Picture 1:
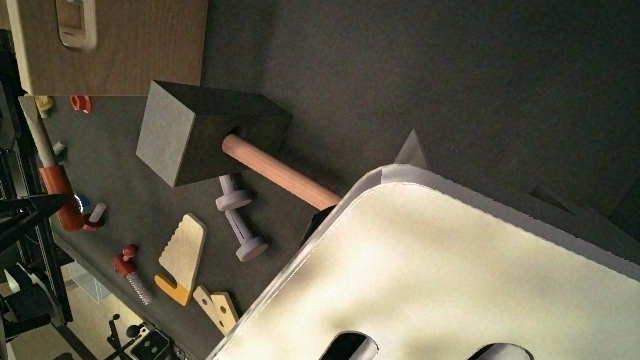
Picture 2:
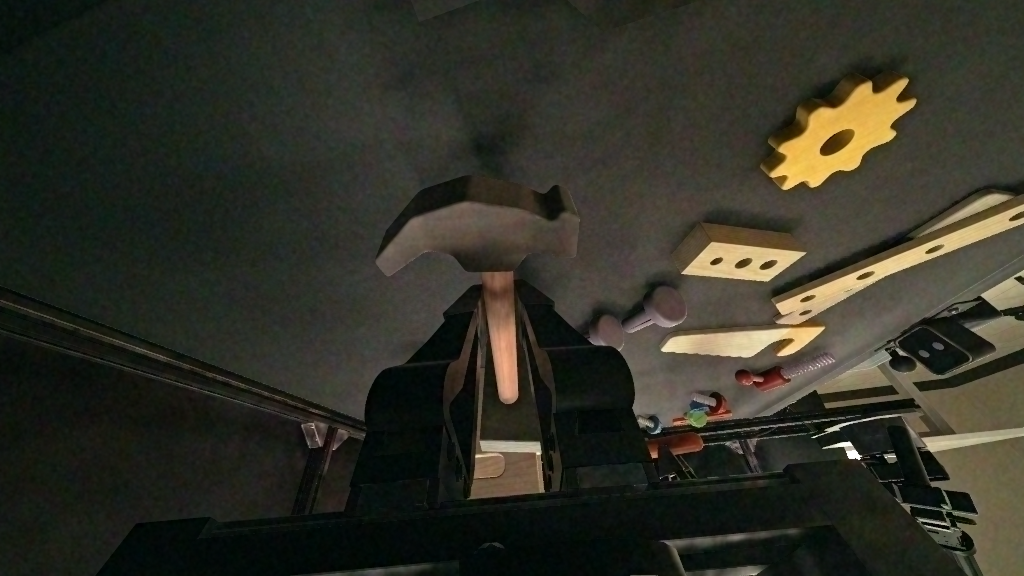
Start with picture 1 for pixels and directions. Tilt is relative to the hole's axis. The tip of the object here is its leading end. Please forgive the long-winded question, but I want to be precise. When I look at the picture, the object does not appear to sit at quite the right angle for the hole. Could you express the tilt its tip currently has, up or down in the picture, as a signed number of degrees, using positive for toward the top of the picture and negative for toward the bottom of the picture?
-7°

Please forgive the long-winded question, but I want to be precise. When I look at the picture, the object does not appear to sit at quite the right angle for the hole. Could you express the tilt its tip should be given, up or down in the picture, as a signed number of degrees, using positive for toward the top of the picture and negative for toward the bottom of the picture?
+7°

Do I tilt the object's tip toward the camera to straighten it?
No.

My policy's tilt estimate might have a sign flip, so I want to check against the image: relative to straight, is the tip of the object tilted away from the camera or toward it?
The tip is tilted toward the camera.

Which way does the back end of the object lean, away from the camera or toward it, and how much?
Away from the camera, 4 degrees.

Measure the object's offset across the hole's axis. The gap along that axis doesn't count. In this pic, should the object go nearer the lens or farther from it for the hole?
Farther

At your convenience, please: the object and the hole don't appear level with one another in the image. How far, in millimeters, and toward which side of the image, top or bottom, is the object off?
Toward the bottom, 5.6 mm

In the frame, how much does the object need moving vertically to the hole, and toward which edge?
5.6 mm, toward the top edge
